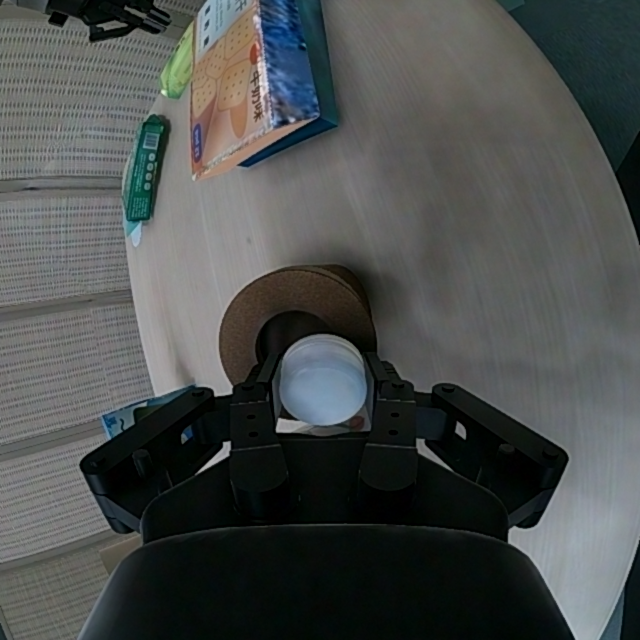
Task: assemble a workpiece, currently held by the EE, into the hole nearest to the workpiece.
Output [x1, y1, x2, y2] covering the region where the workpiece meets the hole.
[240, 240, 480, 480]
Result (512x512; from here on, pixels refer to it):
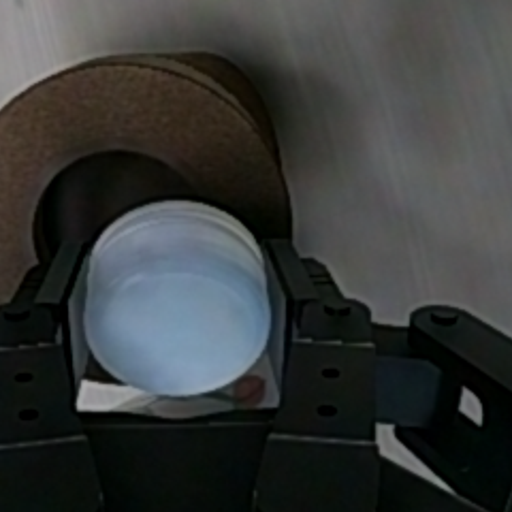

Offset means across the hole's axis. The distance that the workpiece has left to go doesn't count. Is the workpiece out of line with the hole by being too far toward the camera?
No

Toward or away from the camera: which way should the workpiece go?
Toward the camera

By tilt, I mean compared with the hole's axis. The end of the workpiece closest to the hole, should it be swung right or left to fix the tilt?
It should be swung right.

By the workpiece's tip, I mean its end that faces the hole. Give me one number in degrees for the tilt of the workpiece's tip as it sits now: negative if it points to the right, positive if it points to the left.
+3°

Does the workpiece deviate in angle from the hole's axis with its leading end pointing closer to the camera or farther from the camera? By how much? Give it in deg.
Closer, 13°

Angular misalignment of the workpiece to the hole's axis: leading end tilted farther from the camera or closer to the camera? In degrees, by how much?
Closer, 13°

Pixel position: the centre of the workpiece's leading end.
[176, 277]

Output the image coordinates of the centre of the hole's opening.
[119, 237]

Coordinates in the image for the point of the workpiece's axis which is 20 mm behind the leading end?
[177, 332]

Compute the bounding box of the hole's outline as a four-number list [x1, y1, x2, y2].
[32, 150, 208, 317]

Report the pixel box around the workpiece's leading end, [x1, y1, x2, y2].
[88, 199, 263, 343]

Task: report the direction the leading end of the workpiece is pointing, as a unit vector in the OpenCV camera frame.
[-0.01, -0.44, 0.90]

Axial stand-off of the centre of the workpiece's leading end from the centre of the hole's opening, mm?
9 mm

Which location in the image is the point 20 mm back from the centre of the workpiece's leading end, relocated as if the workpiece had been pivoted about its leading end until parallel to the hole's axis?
[175, 313]

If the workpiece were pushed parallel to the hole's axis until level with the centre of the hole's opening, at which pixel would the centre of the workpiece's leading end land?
[176, 263]
